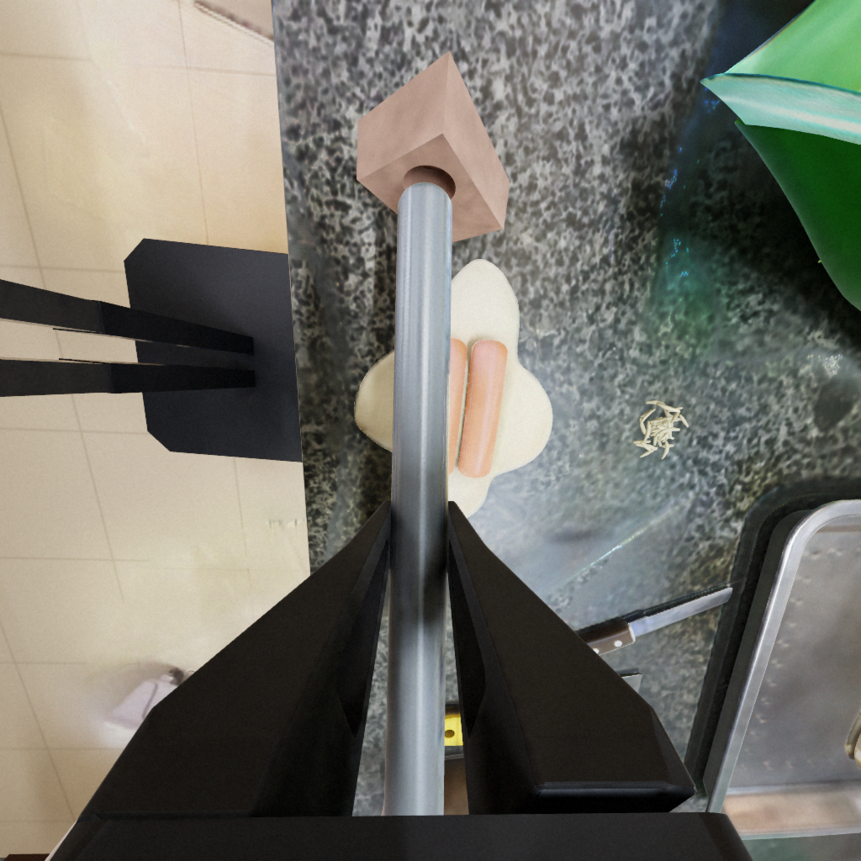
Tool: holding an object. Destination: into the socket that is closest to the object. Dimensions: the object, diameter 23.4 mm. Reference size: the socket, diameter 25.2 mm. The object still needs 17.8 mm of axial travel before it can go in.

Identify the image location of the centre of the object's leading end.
[425, 209]
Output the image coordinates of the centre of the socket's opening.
[429, 187]
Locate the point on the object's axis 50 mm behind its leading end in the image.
[423, 323]
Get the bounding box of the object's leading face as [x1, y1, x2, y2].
[398, 181, 452, 231]
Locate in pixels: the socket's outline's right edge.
[455, 191]
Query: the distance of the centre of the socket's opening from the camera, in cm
16.6 cm
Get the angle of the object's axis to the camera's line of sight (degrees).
46 deg
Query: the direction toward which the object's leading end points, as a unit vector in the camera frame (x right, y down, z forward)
[0.02, -1.00, 0.03]
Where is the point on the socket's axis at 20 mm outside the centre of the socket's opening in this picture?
[425, 235]
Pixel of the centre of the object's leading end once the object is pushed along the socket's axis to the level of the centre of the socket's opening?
[428, 160]
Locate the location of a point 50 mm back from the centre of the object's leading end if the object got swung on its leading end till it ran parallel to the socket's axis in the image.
[416, 331]
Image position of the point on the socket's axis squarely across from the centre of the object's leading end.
[426, 230]
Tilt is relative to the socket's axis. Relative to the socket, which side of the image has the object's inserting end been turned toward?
Left
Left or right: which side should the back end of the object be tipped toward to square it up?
Left
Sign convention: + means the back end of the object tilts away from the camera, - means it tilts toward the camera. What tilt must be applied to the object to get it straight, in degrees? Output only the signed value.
+14
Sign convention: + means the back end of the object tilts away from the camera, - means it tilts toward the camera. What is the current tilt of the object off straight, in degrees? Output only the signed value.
-14
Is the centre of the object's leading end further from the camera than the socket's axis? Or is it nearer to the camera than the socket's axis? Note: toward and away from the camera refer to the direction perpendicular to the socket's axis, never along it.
nearer
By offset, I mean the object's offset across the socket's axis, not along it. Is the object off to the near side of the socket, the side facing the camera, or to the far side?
near
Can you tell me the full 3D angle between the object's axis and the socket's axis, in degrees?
14 deg
